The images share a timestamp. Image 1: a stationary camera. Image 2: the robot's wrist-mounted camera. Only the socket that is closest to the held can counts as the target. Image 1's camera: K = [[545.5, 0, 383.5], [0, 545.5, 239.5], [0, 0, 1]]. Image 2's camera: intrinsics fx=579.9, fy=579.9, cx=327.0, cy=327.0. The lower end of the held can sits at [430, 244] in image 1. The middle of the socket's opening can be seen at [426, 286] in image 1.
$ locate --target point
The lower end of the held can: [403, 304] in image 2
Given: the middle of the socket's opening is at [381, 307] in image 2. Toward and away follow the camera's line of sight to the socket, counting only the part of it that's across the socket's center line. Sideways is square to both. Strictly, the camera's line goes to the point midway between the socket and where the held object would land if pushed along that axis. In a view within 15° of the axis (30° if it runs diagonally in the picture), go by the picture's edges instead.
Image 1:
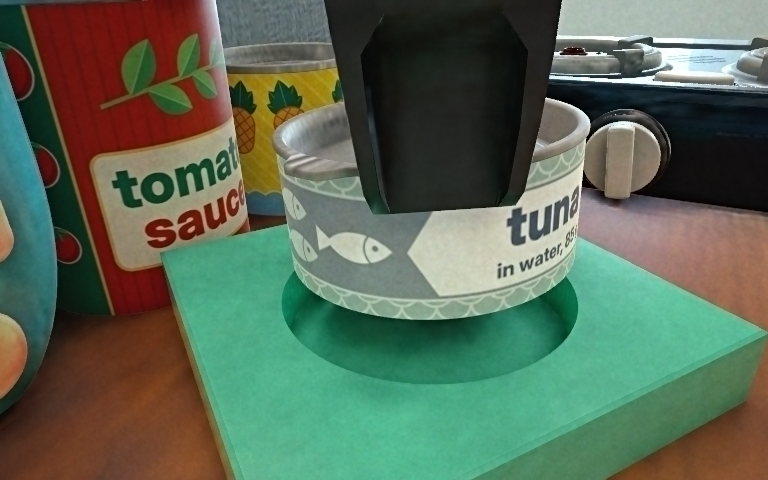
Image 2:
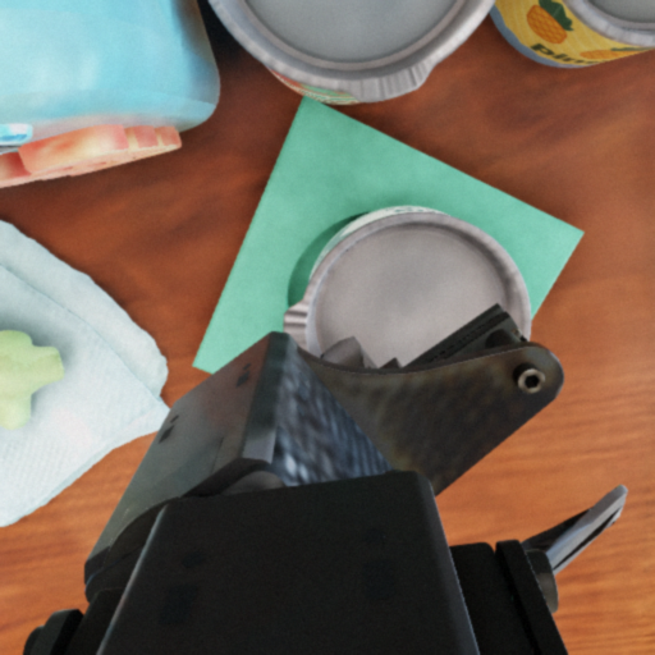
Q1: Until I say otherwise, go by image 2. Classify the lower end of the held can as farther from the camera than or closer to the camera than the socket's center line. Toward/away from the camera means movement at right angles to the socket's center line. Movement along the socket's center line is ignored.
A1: Closer

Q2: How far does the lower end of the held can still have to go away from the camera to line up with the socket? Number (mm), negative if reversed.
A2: 0.7

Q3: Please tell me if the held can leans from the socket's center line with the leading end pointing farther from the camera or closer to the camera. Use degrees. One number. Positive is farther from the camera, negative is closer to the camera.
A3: 3

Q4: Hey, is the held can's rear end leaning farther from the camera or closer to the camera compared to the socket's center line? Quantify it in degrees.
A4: Closer, 3 degrees

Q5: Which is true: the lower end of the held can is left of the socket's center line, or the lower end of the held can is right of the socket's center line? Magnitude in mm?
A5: Right, 7.3 mm

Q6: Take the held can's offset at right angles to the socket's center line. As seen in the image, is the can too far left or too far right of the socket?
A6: Too far right
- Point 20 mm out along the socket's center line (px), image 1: [427, 207]
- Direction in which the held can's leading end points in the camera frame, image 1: [0.07, 0.90, 0.43]
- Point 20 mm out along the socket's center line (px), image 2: [387, 325]
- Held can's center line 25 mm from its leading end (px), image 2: [412, 325]
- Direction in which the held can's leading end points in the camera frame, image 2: [0.01, -0.28, 0.96]
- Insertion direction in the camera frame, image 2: [0.00, -0.32, 0.95]
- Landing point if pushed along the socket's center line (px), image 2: [400, 298]
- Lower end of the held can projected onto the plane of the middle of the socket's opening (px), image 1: [430, 271]

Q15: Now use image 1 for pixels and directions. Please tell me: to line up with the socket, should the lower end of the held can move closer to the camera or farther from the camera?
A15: Closer

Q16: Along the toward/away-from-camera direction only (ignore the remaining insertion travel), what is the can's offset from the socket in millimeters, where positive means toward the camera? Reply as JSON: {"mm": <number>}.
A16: {"mm": -7.3}
